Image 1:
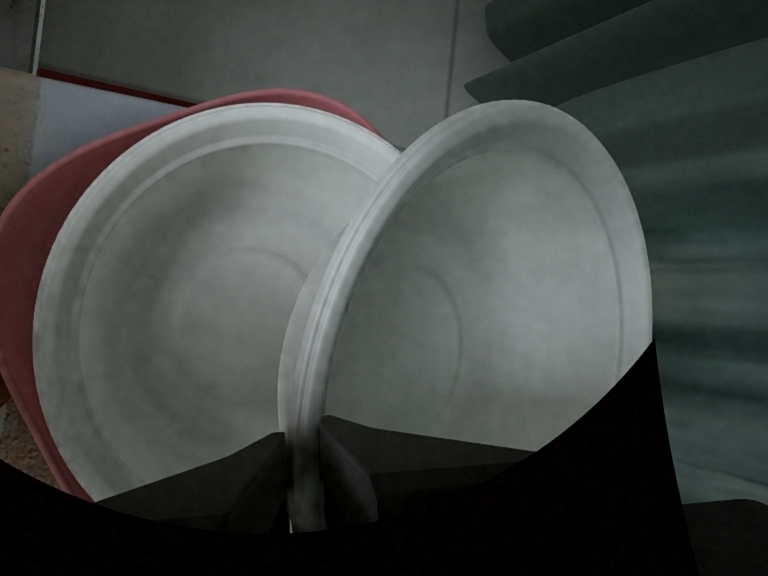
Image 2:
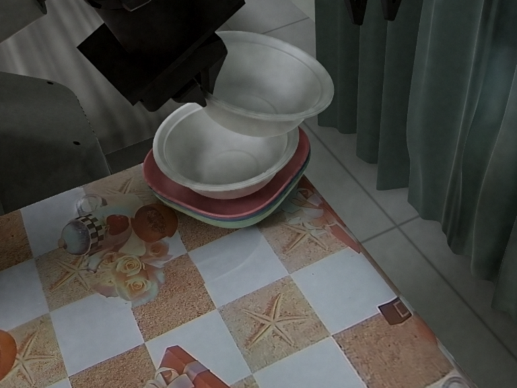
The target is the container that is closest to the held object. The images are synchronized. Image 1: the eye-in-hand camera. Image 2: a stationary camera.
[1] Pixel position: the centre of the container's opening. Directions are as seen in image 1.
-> (292, 335)

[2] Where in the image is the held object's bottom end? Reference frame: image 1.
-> (395, 357)

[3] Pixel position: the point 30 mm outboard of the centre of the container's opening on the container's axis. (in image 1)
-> (332, 344)

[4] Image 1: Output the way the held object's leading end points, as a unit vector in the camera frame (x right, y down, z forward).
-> [-0.70, -0.12, 0.70]

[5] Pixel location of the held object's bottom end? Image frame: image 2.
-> (247, 110)

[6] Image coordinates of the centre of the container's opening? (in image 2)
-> (225, 135)

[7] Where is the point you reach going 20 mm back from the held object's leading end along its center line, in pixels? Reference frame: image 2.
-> (252, 92)

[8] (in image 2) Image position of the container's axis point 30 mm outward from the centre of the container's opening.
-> (221, 110)

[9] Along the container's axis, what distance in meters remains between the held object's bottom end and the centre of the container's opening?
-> 0.0211 m

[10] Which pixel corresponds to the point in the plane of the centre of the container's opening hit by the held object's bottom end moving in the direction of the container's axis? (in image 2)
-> (249, 128)

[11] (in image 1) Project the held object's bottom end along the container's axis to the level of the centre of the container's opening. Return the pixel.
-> (363, 350)

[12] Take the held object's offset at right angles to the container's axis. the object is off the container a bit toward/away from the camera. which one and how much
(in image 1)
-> away, 24.1 mm

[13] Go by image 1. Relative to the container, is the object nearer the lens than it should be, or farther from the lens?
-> Farther

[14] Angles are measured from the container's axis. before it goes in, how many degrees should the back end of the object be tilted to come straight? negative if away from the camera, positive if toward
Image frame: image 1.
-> +18°

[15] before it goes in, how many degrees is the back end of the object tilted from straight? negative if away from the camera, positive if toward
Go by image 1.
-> -18°

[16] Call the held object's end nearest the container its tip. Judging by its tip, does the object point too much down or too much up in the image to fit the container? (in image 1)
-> up

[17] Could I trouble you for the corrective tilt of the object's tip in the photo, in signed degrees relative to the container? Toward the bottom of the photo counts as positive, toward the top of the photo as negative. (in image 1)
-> +2°

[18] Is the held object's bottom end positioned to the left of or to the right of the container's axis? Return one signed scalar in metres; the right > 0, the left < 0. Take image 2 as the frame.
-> +0.0235

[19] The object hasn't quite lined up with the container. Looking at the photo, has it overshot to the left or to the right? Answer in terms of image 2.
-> It has overshot to the right.
